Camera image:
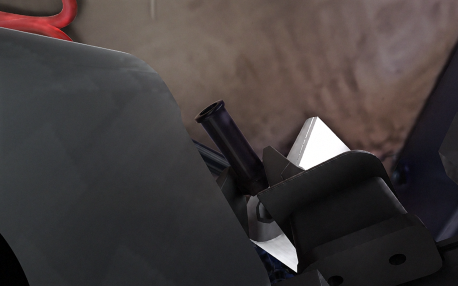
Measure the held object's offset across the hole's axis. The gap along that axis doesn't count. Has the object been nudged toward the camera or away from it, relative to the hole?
Away from it
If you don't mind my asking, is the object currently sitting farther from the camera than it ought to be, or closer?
farther
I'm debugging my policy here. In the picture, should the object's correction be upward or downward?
Downward
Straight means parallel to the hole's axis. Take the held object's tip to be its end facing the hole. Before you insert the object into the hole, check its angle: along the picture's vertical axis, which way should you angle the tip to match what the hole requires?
Up
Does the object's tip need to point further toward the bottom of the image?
No
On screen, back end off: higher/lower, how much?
Higher, 14°
